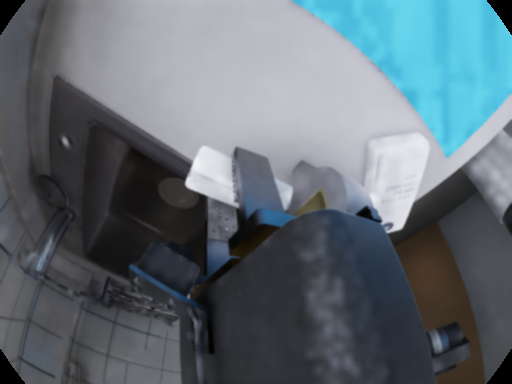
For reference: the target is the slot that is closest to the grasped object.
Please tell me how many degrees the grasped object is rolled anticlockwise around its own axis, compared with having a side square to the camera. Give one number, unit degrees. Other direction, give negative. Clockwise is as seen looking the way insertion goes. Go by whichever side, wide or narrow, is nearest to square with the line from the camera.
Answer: 22
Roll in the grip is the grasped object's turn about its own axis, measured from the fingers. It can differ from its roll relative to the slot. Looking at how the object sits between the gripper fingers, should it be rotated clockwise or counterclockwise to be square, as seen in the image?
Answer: Counterclockwise
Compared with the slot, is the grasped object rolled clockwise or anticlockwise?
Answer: clockwise
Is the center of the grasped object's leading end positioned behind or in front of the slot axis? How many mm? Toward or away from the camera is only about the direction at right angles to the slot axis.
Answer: behind, 2.3 mm
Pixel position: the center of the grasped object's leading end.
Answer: [278, 204]
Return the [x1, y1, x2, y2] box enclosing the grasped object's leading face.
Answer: [263, 187, 295, 217]
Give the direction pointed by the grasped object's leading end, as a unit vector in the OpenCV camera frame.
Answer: [0.87, 0.38, 0.32]
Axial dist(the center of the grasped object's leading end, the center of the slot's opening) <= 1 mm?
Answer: no
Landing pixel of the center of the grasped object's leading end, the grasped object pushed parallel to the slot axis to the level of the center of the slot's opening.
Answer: [304, 214]
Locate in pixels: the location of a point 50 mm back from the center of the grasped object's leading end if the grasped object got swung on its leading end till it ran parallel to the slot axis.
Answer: [216, 179]
